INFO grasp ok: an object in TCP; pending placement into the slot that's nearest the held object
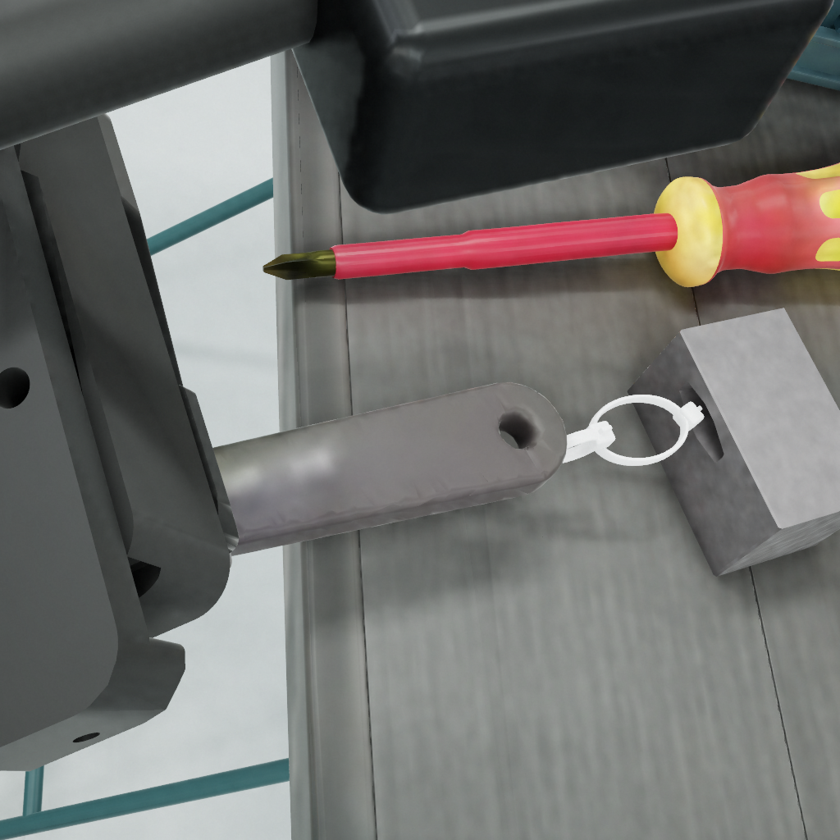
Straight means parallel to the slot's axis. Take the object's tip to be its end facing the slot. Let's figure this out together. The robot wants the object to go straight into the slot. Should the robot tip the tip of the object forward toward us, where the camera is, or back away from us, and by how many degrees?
Forward toward us, 2.3 degrees.
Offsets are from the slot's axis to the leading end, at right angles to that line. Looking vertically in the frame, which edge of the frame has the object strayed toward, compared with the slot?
The top edge
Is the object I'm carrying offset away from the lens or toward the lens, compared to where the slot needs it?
It's offset toward the lens.
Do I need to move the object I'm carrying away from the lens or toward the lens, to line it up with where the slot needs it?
I need to move it away from the lens.
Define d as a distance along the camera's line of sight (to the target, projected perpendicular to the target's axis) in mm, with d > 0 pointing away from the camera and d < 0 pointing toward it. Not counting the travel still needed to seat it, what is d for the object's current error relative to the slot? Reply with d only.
-1
